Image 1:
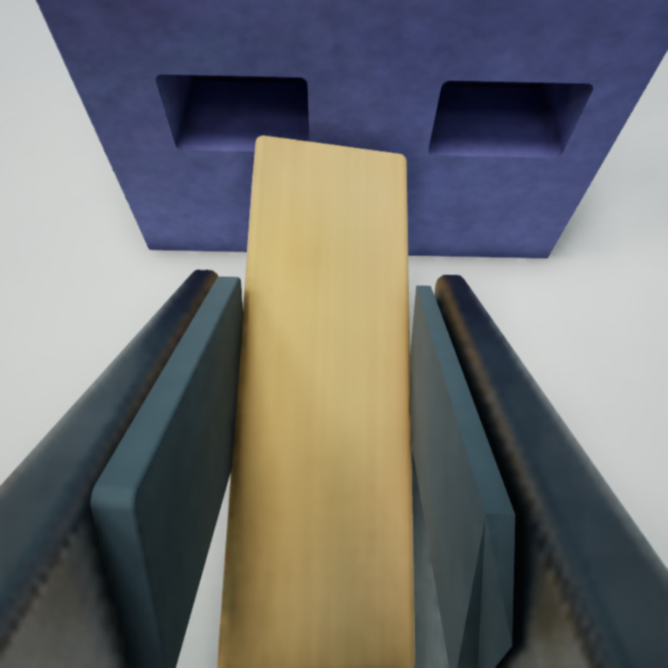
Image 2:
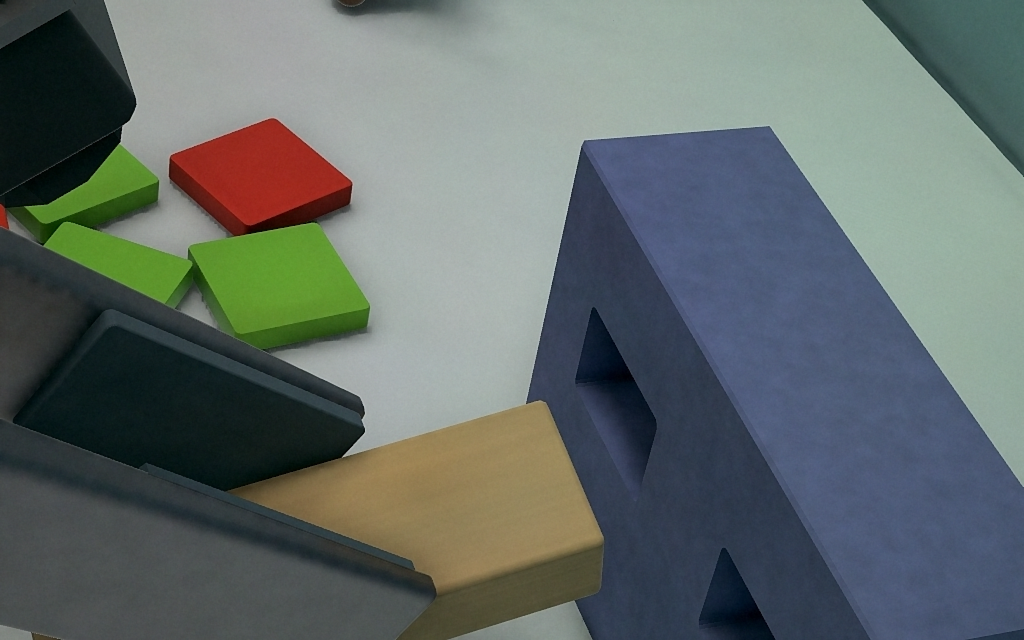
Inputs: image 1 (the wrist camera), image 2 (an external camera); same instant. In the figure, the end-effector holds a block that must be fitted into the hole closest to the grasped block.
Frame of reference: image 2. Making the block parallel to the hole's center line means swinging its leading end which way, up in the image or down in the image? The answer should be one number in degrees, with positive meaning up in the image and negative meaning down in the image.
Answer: -9

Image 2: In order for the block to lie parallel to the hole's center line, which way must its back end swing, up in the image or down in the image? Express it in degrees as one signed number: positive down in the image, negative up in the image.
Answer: -9

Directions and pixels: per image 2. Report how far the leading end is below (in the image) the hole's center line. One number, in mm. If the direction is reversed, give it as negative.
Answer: 12

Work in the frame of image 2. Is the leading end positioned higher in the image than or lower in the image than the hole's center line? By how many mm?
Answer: lower, 12 mm

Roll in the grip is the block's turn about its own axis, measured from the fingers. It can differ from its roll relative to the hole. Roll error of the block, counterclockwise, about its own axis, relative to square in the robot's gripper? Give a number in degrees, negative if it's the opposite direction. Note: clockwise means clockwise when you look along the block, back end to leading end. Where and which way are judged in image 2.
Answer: -11

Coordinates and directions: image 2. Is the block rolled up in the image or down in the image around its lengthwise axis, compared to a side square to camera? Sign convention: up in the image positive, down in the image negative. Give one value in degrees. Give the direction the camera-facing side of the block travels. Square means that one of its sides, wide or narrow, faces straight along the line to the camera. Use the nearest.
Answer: 29

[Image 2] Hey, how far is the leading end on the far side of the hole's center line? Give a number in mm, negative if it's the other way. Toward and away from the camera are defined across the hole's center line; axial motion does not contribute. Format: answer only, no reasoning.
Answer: -11

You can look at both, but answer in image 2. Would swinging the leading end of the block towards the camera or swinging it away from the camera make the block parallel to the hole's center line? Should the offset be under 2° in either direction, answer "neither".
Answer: away

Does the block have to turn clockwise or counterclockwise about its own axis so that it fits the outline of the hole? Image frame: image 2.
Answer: counterclockwise
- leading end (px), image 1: (326, 167)
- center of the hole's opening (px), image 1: (237, 116)
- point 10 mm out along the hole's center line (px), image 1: (231, 155)
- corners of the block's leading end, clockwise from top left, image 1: (256, 130), (408, 151), (383, 198), (252, 182)
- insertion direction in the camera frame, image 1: [0.02, -0.87, 0.49]
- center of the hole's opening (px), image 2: (614, 402)
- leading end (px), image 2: (574, 494)
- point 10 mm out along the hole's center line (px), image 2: (551, 410)
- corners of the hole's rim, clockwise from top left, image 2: (592, 303), (658, 423), (635, 505), (573, 384)
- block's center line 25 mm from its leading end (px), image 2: (402, 546)
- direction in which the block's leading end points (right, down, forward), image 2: [0.95, -0.27, 0.19]
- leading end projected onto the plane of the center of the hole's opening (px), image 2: (655, 482)
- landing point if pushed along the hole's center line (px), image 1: (327, 118)
